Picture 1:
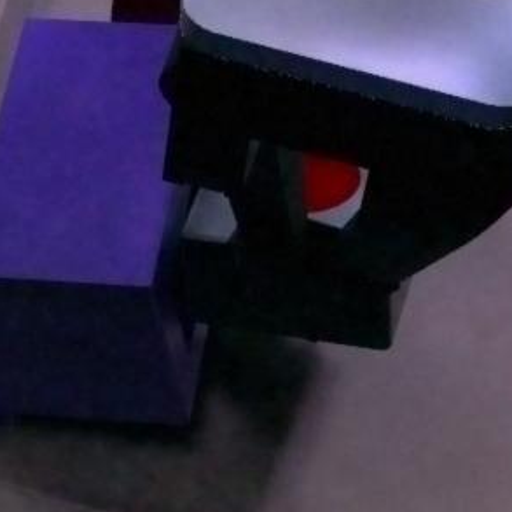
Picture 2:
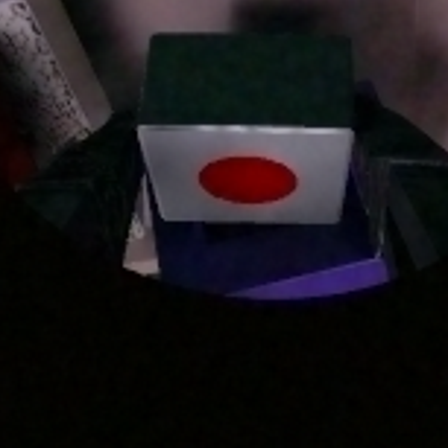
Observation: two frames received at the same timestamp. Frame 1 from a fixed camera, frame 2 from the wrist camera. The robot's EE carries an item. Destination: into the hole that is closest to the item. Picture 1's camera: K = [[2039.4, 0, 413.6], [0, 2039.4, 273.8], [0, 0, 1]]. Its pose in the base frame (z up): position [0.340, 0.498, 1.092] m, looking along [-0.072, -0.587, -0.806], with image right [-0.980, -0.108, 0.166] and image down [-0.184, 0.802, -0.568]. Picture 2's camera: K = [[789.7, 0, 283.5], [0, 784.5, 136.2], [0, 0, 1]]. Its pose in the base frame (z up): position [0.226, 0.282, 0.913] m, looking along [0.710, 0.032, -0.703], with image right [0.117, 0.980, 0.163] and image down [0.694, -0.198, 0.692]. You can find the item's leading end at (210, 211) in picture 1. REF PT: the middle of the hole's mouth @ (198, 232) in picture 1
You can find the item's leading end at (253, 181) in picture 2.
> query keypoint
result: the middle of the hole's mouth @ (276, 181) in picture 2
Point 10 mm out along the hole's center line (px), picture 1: (254, 235)
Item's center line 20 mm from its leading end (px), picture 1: (320, 224)
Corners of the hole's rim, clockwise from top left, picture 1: (207, 109), (223, 182), (188, 357), (170, 287)
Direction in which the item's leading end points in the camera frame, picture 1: [-0.98, -0.12, 0.14]
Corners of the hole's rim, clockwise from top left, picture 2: (181, 159), (349, 120), (377, 203), (197, 246)
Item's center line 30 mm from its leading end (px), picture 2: (245, 99)
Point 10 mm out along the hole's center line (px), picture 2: (272, 157)
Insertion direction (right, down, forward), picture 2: [0.08, 0.53, 0.84]
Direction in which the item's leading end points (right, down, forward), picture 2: [0.01, 0.55, 0.84]
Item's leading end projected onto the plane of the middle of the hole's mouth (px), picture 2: (253, 184)
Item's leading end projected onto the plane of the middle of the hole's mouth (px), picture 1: (203, 211)
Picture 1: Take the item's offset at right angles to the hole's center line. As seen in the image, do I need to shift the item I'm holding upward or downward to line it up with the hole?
downward
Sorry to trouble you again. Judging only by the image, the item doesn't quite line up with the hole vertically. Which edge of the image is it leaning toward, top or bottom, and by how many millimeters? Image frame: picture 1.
Top, 3.8 mm
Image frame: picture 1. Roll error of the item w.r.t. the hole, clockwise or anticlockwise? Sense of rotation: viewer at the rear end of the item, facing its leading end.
Clockwise
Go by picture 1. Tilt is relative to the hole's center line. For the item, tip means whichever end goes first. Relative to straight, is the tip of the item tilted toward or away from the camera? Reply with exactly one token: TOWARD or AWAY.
AWAY
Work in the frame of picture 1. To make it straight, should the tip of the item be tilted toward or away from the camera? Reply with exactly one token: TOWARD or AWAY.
TOWARD
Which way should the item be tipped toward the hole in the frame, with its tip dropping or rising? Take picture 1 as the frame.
dropping
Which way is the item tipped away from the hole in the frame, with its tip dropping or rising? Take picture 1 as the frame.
rising
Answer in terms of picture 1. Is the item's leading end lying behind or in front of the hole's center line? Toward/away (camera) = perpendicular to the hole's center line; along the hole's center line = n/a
Behind
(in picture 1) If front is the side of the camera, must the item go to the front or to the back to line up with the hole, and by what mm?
To the front, 3.3 mm.
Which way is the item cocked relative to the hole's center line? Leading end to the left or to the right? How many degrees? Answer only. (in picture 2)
Left, 4°
